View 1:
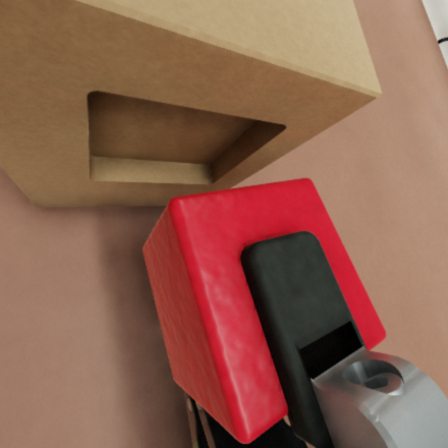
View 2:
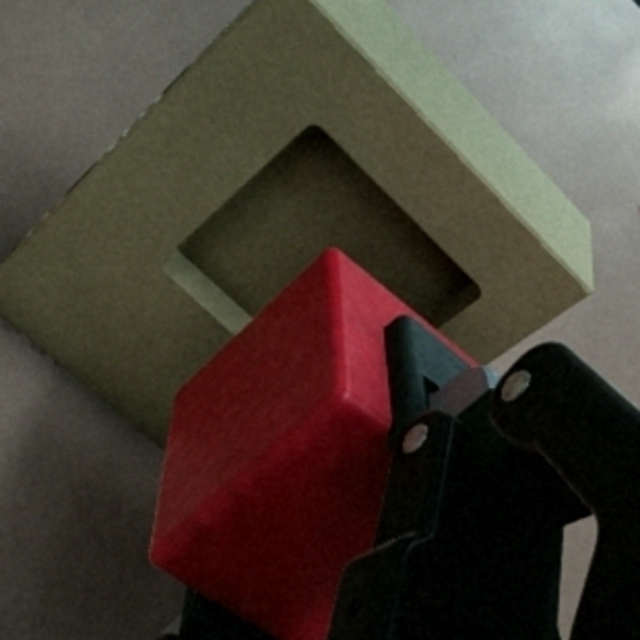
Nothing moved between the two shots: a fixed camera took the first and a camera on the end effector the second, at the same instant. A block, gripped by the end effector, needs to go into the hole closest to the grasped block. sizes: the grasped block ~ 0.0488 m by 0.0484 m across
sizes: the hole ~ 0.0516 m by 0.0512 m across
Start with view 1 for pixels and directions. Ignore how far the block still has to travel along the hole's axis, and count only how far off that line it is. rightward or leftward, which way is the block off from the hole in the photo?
rightward

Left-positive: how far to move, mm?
12 mm

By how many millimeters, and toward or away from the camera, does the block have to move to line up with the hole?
11 mm toward the camera.

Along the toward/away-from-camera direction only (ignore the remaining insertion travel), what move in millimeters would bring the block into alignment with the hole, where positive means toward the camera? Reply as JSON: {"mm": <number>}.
{"mm": 11}

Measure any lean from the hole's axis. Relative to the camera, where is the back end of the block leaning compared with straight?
Toward the camera

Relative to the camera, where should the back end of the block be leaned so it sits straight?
Away from the camera

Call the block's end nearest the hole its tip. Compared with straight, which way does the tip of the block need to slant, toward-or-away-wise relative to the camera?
Toward the camera

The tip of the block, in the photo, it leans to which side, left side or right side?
left

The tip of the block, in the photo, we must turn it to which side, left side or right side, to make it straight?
right

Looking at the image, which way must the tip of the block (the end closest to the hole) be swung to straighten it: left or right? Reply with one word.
right
